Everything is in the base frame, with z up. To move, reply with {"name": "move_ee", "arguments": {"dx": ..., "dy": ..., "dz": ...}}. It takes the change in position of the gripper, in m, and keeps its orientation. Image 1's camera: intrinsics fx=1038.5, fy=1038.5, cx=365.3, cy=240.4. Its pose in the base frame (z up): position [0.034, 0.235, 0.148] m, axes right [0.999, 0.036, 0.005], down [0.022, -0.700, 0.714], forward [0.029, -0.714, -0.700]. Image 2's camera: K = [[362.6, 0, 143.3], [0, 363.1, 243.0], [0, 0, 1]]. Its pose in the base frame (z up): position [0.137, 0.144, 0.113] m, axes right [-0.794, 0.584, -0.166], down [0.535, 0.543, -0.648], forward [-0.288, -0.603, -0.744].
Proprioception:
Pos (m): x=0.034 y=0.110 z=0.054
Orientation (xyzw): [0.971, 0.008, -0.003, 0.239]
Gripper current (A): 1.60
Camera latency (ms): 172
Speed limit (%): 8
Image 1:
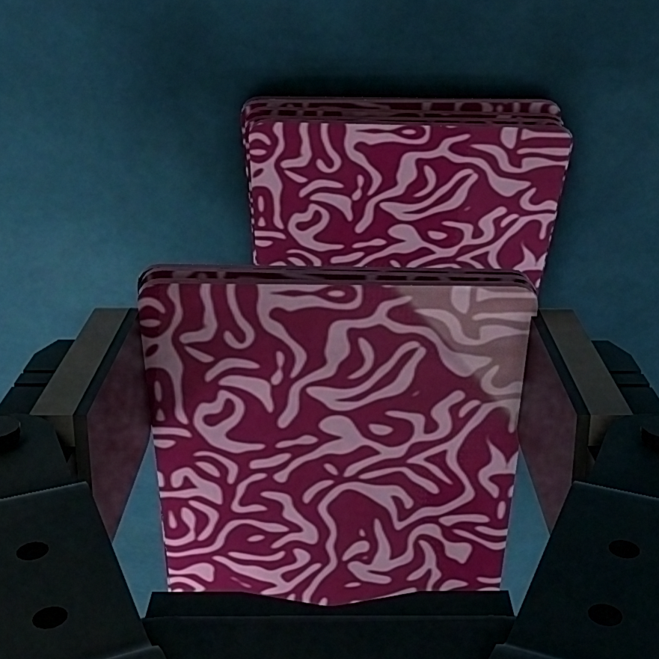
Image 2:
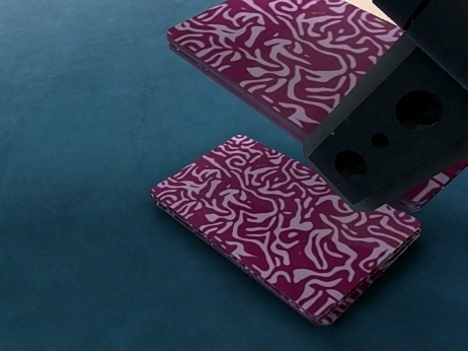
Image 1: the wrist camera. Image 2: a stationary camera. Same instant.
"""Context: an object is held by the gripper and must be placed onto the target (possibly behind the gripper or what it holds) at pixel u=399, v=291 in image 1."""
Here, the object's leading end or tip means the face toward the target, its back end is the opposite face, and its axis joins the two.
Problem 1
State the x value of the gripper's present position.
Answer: 0.034
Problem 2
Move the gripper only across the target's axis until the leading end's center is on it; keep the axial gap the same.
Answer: {"name": "move_ee", "arguments": {"dx": 0.013, "dy": -0.006, "dz": 0.000}}
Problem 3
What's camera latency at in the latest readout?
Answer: 172 ms
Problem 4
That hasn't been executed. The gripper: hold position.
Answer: {"name": "move_ee", "arguments": {"dx": 0.000, "dy": 0.000, "dz": 0.000}}
